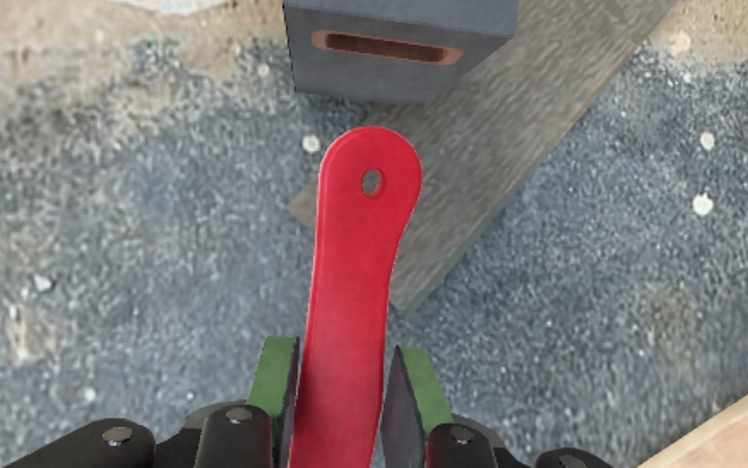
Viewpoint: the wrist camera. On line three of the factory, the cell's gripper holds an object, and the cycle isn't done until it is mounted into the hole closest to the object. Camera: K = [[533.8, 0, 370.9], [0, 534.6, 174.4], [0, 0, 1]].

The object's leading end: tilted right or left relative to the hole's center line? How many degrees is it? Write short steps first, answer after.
Leading end at (378, 126)
50 mm back along its center line: (351, 320)
If it were straight, that would be at (357, 327)
The difference has a component of 6.3 px left
At about 3.98 px/mm, that's 6.3 / 3.98 = 1.6 mm
Its rear end leans asin(1.6 / 50) = 2° that way, so its leading end points right
Final answer: 2° right
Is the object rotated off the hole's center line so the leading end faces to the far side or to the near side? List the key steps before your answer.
If it were straight, the object would be seen about 82° from end-on
It's seen about 88° from end-on
Its rear end leans 88 - 82 = 6° to the far side, so its leading end points to the near side
Final answer: Near side
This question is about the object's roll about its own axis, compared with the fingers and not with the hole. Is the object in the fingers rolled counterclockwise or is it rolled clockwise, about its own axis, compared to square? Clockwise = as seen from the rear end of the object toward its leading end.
Clockwise
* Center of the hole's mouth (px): (386, 48)
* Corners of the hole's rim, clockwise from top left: (325, 32), (452, 49), (439, 63), (324, 47)
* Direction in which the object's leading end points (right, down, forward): [0.14, -0.99, -0.06]
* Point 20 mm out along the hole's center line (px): (377, 125)
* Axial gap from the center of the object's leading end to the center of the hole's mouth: 20.7 mm
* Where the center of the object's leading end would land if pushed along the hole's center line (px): (387, 45)
